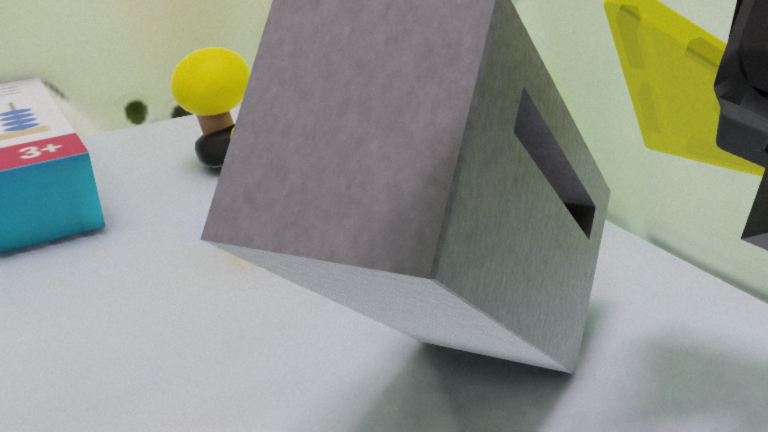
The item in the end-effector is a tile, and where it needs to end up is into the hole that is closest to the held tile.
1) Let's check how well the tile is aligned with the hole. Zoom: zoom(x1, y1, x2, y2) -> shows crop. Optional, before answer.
zoom(348, 0, 768, 420)
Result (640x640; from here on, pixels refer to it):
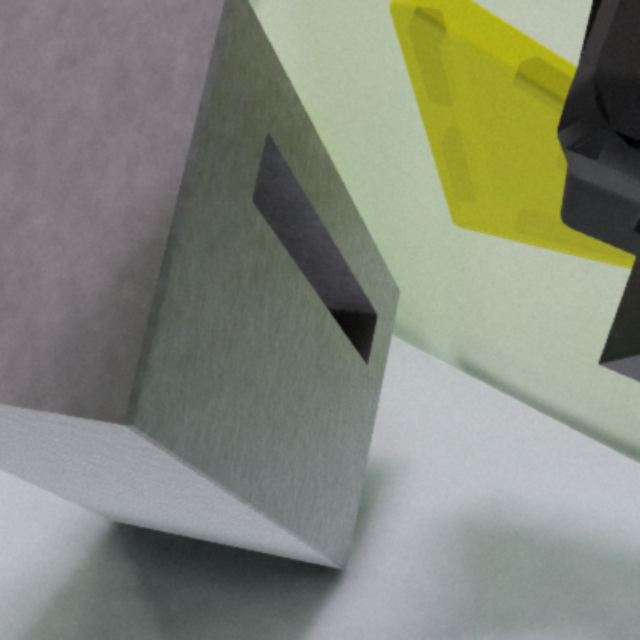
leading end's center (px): (431, 117)
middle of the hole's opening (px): (325, 267)
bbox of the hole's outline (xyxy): [251, 130, 377, 366]
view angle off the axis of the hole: 74.5°
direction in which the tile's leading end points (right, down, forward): [-0.84, -0.28, 0.47]
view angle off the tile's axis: 75.4°
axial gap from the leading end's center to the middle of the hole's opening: 13 mm
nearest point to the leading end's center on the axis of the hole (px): (412, 276)
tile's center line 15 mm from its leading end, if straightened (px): (540, 122)
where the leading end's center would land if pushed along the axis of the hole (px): (342, 113)
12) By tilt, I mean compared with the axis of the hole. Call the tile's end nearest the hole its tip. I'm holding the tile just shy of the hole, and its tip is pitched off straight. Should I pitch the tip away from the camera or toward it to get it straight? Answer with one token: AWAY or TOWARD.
TOWARD
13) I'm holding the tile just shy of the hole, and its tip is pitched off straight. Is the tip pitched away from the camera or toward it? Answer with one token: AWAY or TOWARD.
AWAY
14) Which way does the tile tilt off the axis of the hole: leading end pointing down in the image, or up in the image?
up
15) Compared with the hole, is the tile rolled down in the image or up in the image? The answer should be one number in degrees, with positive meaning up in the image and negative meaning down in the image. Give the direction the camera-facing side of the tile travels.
+0.6
